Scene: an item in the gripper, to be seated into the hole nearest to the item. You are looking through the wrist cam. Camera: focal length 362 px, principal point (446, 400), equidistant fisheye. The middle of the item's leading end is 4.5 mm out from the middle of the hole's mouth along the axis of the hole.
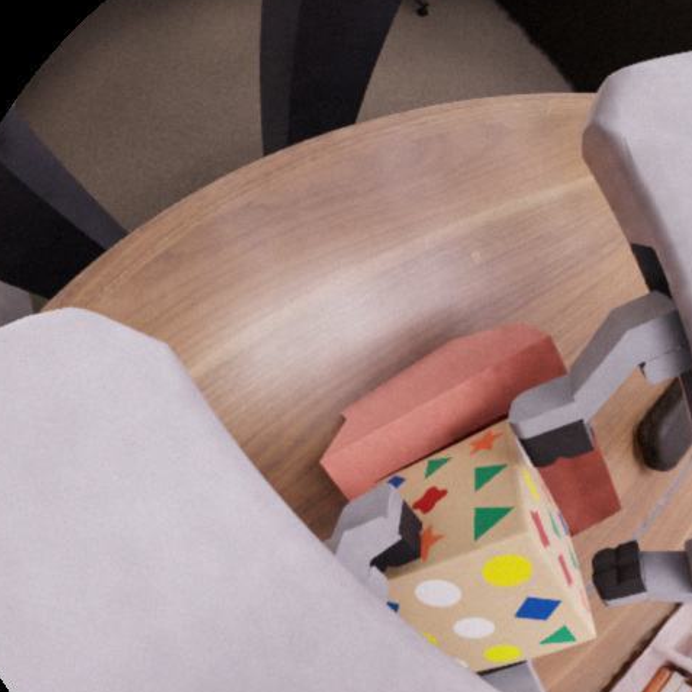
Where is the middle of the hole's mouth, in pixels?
(474, 504)
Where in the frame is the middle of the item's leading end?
(475, 505)
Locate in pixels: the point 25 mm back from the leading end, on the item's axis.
(475, 550)
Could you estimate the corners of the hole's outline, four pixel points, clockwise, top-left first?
(374, 481), (507, 412), (562, 520), (447, 573)
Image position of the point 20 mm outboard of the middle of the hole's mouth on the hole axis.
(478, 534)
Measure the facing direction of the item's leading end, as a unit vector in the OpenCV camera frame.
[0.07, -0.38, 0.92]
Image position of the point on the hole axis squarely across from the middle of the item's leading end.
(475, 510)
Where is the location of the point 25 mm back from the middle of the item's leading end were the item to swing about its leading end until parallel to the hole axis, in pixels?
(482, 546)
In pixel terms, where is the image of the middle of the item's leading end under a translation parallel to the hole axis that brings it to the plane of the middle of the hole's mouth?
(474, 499)
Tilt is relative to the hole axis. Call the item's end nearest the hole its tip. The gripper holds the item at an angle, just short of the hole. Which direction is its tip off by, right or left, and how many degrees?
Right, 6 degrees
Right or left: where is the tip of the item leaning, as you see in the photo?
right
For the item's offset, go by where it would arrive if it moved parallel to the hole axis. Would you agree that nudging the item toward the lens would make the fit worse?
Yes
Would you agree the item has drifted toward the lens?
Yes
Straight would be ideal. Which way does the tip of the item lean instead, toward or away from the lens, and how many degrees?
Toward the lens, 4°
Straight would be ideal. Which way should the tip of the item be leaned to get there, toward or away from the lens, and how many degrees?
Away from the lens, 4°
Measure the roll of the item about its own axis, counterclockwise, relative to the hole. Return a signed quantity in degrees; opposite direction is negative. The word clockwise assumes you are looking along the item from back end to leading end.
1
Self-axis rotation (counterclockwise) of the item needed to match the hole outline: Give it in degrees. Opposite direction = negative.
-1
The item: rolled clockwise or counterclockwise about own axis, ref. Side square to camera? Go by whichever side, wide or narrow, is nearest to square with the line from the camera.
counterclockwise
